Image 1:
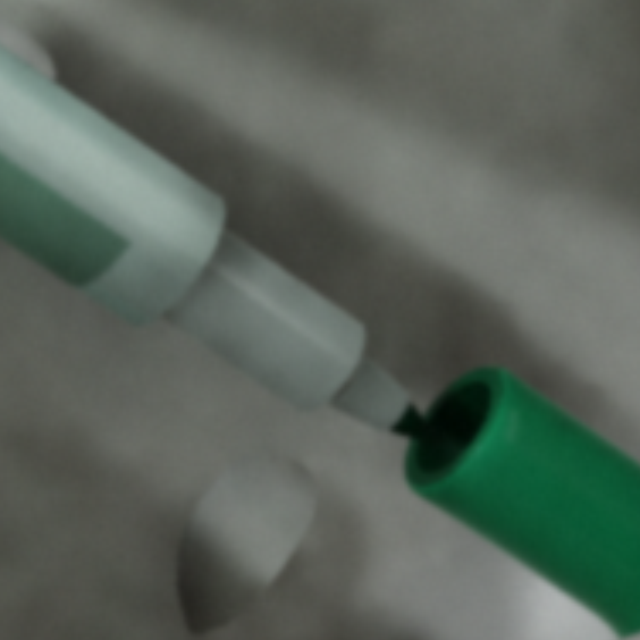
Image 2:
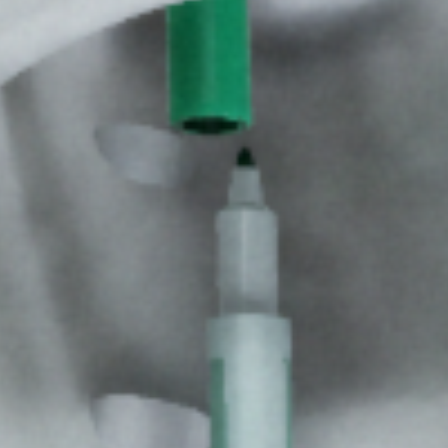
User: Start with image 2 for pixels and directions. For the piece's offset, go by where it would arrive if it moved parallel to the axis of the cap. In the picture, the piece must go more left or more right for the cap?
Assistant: More left

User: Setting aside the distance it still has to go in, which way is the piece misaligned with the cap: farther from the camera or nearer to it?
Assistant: Nearer

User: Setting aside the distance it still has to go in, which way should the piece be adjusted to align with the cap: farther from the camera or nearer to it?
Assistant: Farther

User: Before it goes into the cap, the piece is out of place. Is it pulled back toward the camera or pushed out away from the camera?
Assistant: Pulled back
